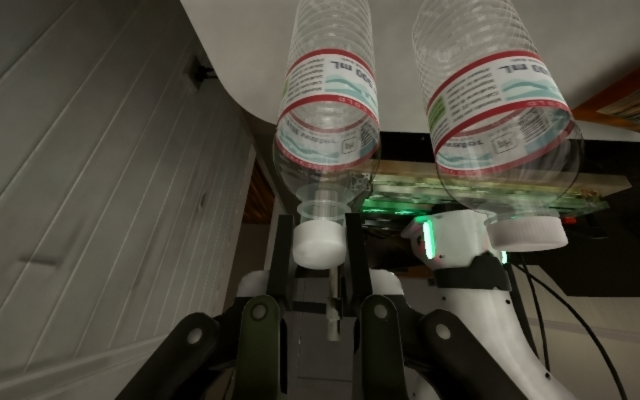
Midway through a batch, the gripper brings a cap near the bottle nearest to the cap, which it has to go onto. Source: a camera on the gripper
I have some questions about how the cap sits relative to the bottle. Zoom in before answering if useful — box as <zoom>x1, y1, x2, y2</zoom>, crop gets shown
<zoom>270, 140, 400, 270</zoom>
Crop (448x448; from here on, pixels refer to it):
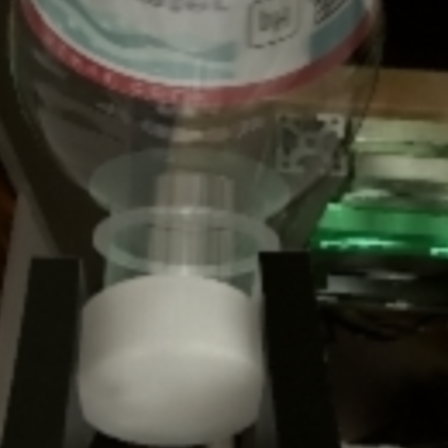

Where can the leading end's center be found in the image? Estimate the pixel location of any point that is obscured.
(170, 333)

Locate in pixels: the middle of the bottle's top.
(185, 250)

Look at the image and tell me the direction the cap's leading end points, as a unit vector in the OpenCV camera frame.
[0.00, -0.72, 0.70]

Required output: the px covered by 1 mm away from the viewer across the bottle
2.2

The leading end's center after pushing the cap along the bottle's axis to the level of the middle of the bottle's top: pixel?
(175, 249)

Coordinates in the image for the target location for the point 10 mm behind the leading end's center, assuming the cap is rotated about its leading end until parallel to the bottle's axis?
(166, 404)

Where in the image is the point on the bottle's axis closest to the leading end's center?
(181, 334)

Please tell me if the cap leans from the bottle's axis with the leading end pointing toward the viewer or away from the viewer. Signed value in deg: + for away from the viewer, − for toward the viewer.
21

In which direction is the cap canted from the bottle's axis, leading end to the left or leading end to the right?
Left

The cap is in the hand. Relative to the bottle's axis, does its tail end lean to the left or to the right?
Right

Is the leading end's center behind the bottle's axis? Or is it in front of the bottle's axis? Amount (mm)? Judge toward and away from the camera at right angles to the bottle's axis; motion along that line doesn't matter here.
In front, 0.1 mm
